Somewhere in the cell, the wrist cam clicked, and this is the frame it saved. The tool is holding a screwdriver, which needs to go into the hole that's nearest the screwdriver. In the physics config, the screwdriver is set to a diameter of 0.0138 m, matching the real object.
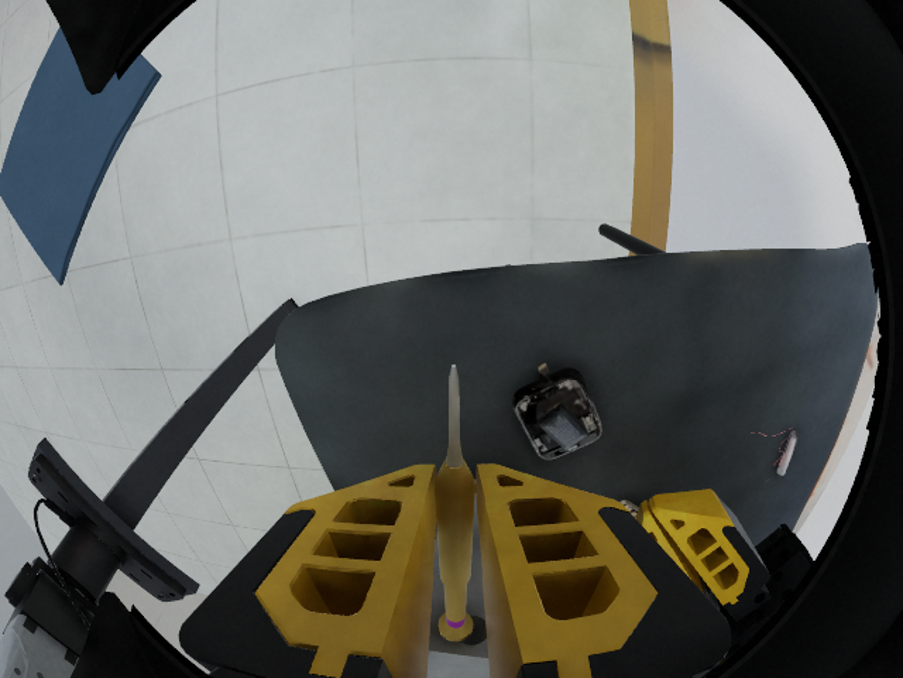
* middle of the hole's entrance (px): (471, 629)
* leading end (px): (455, 627)
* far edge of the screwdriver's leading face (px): (456, 612)
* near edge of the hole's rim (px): (471, 645)
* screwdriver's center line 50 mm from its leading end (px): (455, 573)
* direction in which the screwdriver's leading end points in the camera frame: [0.01, 0.88, 0.47]
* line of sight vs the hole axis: 23°
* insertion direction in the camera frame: [0.01, 0.91, 0.42]
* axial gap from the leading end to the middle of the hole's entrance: 3.5 mm
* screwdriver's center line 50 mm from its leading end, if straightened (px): (455, 566)

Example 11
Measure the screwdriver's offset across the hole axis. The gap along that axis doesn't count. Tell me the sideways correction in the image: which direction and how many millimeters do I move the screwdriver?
Right, 6.4 mm

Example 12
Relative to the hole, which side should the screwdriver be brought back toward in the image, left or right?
Right

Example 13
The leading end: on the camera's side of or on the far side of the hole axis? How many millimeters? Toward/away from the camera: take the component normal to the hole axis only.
camera's side, 0.5 mm

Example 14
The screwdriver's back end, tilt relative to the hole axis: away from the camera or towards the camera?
towards

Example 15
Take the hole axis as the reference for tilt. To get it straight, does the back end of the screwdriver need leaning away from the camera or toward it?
Away from the camera
